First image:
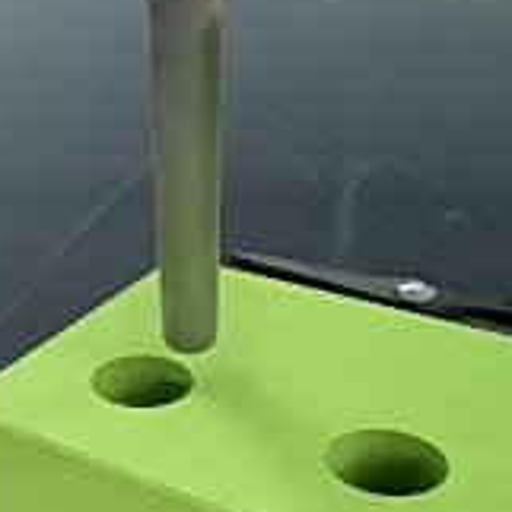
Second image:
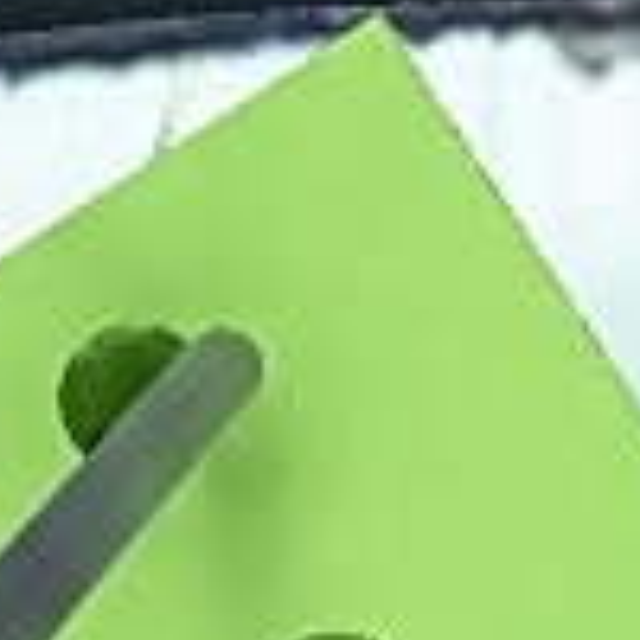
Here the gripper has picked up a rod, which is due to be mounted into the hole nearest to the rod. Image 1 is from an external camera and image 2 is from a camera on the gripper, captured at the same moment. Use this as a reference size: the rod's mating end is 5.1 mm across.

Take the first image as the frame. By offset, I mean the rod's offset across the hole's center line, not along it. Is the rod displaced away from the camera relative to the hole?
Yes
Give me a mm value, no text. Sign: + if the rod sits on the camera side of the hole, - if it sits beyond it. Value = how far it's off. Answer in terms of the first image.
-3.1
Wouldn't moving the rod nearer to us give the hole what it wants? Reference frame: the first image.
Yes
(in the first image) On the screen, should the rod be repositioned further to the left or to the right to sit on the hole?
It should be repositioned further to the left.
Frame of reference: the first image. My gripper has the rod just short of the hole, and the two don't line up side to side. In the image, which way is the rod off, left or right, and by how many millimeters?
Right, 4.3 mm
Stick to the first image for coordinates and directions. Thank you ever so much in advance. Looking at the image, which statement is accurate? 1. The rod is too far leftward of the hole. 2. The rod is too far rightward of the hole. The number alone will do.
2
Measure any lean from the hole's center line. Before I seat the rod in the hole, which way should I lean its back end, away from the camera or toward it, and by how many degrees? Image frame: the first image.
Away from the camera, by 24 degrees.
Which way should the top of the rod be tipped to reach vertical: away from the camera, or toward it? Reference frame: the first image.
away
